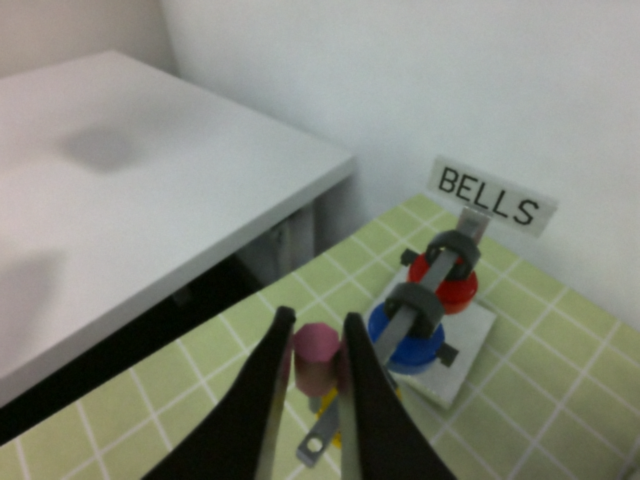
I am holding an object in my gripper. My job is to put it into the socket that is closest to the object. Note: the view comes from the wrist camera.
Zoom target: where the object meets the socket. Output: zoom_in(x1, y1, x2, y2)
zoom_in(250, 340, 380, 470)
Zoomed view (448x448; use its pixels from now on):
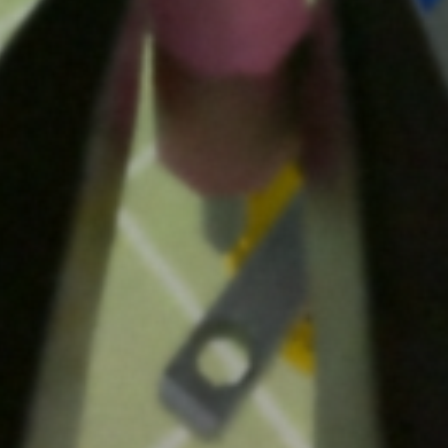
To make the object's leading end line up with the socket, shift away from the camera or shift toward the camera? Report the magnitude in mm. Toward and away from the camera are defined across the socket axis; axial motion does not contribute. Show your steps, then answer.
Lower end at (223, 247), socket at (223, 353)
Gap along the axis ≈ 9.1 mm
Pushed straight in, it lands at (222, 272)
Its miss has a component of 80.1 px away from the camera
Scale that way ≈ 8.96 px/mm
Offset = 80.1 / 8.96 = 8.9 mm
=> toward, 8.9 mm
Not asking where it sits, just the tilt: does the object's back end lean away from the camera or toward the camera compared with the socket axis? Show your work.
If it were straight, the object would be seen about 18° from end-on
It's seen about 26° from end-on
Its back end leans 26 - 18 = 8° away from the camera, so its lower end points toward the camera
=> away
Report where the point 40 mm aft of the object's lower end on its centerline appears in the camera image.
(227, 52)
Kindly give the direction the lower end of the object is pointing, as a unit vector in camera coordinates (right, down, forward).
[-0.02, 0.77, 0.63]
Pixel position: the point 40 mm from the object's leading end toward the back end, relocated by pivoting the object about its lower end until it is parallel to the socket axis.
(225, 100)
